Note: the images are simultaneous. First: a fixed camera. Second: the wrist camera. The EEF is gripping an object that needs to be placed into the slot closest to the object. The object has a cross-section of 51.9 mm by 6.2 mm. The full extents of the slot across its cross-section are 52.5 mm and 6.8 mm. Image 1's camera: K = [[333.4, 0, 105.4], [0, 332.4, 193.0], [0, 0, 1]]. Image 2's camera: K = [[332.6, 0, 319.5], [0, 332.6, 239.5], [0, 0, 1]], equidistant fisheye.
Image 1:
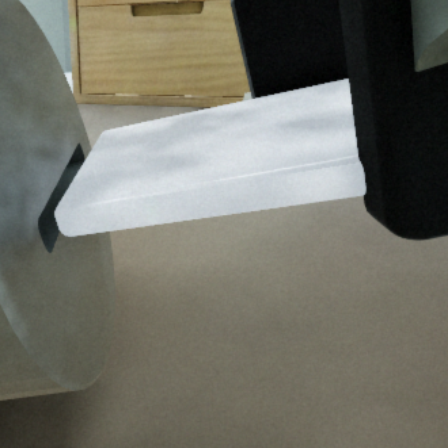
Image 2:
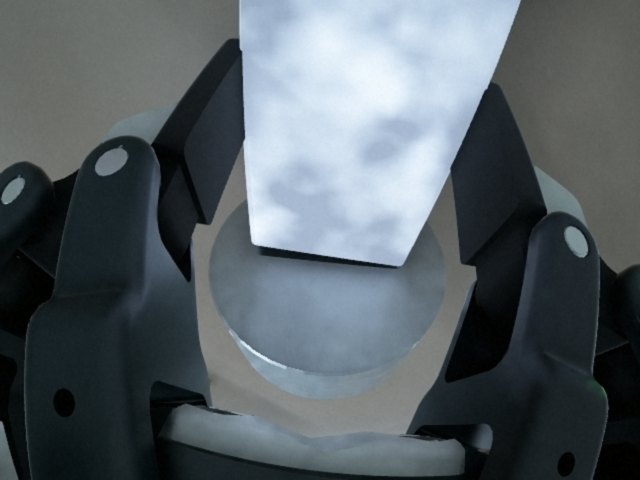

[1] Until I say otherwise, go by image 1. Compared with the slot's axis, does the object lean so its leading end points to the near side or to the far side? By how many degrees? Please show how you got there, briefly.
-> If it were straight, the object would be seen about 78° from end-on
It's seen about 74° from end-on
Its rear end leans 78 - 74 = 4° to the near side, so its leading end points to the far side
Answer: 4° to the far side
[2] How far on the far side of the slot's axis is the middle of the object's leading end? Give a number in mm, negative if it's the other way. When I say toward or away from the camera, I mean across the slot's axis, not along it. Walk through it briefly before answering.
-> Image 1: leading end at [85, 170], slot at [68, 182]
Image 2: leading end at [328, 251], slot at [328, 254]
Let g be the gap along the axis, d the offset away from image 1's camera, and s the offset downward in image 1
s ≈ -1.9 mm
In image 1 it looks 4.5 mm out along the axis: 0.96 g + 0.26 d = 4.5
In image 2 it looks -0.2 mm across the axis (right is positive): -0.93 d + 0.35 s = -0.2
Solving: g = 4.8 mm, d = -0.5 mm
Answer: -0.5
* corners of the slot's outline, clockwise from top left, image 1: [79, 141], [86, 161], [49, 258], [35, 223]
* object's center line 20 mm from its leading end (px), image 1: [171, 154]
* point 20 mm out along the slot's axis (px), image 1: [151, 162]
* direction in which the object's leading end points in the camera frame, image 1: [-0.96, 0.16, 0.23]
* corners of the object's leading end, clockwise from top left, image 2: [254, 232], [401, 254], [402, 269], [250, 246]
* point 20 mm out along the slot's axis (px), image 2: [330, 217]
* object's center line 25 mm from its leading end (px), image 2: [338, 198]
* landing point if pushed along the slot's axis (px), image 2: [327, 258]
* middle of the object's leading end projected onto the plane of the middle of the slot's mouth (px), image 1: [66, 175]
